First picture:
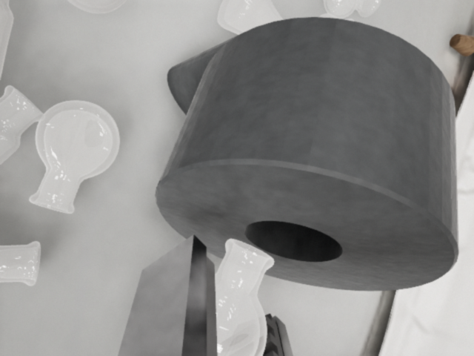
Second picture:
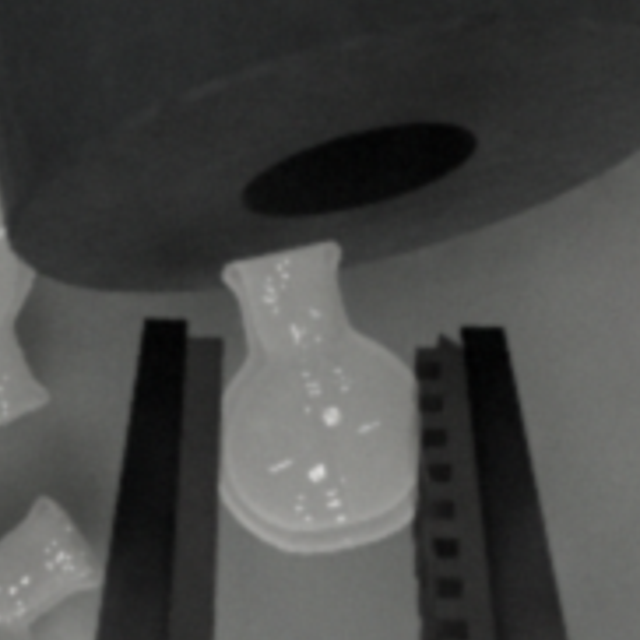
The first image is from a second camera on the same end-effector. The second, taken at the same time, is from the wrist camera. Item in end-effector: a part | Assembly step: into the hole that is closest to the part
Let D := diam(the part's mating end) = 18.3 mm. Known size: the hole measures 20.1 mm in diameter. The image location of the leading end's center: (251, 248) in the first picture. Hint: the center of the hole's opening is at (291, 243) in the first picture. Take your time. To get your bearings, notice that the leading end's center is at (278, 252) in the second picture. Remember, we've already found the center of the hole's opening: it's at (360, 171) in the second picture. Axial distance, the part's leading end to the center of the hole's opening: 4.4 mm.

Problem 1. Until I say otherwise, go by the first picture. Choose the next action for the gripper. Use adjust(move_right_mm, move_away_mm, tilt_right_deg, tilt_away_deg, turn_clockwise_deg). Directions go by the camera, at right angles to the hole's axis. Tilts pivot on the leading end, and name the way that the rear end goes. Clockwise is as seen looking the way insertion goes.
adjust(7.5, 3.7, 10, -11, 0)
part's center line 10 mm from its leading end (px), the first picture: (229, 298)
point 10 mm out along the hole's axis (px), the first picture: (282, 291)
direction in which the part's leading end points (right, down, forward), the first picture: [0.41, -0.87, 0.27]
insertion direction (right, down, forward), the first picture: [0.25, -0.85, 0.47]
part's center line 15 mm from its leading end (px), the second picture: (320, 432)
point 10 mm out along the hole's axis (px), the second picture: (391, 286)
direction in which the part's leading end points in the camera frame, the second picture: [-0.23, -0.97, 0.12]
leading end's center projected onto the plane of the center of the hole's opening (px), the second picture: (266, 202)
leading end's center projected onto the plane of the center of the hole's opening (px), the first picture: (256, 227)
